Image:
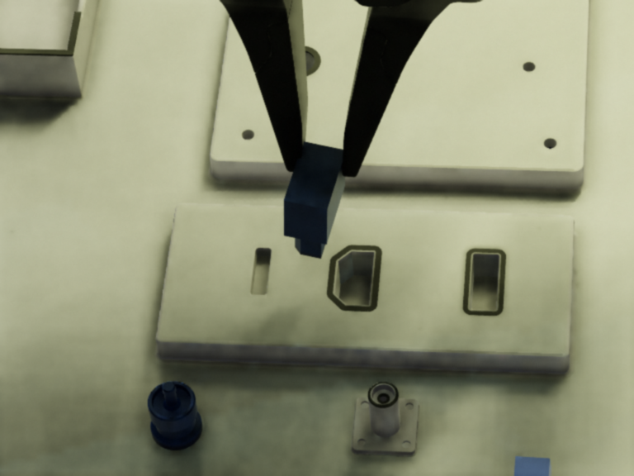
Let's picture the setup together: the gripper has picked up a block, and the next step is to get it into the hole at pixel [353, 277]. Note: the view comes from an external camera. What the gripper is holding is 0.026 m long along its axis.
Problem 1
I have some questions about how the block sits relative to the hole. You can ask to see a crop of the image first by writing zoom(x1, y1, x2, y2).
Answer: zoom(220, 140, 420, 340)
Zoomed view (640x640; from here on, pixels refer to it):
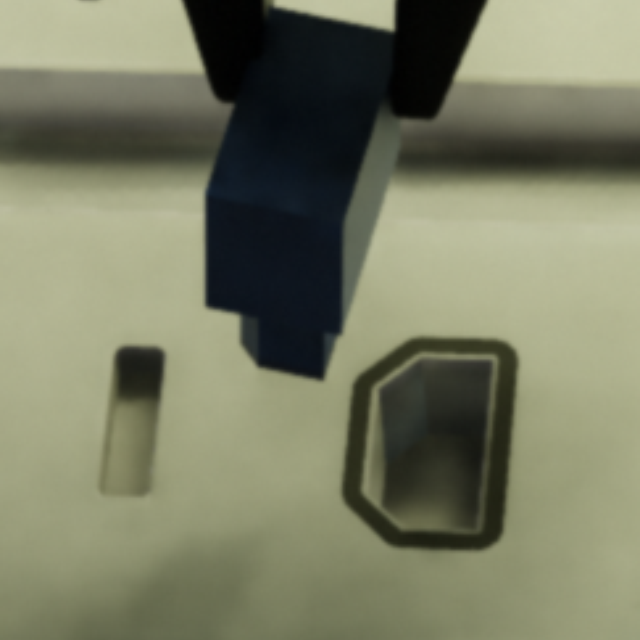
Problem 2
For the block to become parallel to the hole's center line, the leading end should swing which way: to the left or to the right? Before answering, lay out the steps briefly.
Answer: Leading end at (302, 297)
20 mm back along its center line: (304, 157)
If it were straight, that would be at (287, 156)
The difference has a component of 16.4 px to the right
At about 11.68 px/mm, that's 16.4 / 11.68 = 1.4 mm
Its top leans asin(1.4 / 20) = 4° that way, so its leading end points to the left
Answer: Right
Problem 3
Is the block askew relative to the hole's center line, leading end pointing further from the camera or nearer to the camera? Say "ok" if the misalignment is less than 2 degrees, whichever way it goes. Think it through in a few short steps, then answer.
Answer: If it were straight, the block would be seen about 37° from end-on
It's seen about 36° from end-on
Its top leans 37 - 36 = 1° nearer to the camera, so its leading end points further from the camera
Answer: ok
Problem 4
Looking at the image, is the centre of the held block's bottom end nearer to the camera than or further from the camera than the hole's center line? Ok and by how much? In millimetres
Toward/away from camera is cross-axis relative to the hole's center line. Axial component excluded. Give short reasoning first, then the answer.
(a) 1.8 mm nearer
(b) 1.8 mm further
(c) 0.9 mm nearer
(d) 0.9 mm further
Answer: Leading end at (302, 297), hole at (428, 442)
Gap along the axis ≈ 20.7 mm
Pushed straight in, it lands at (317, 436)
Its miss has a component of 16.5 px further from the camera
Scale that way ≈ 9.07 px/mm
Offset = 16.5 / 9.07 = 1.8 mm
Answer: b
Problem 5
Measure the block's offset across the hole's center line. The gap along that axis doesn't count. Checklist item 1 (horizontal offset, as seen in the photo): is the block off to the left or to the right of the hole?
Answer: Left
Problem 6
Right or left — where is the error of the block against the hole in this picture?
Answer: Left
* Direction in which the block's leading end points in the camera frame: [-0.01, 0.59, 0.81]
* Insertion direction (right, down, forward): [0.06, 0.60, 0.80]
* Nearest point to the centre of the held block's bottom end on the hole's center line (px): (415, 302)
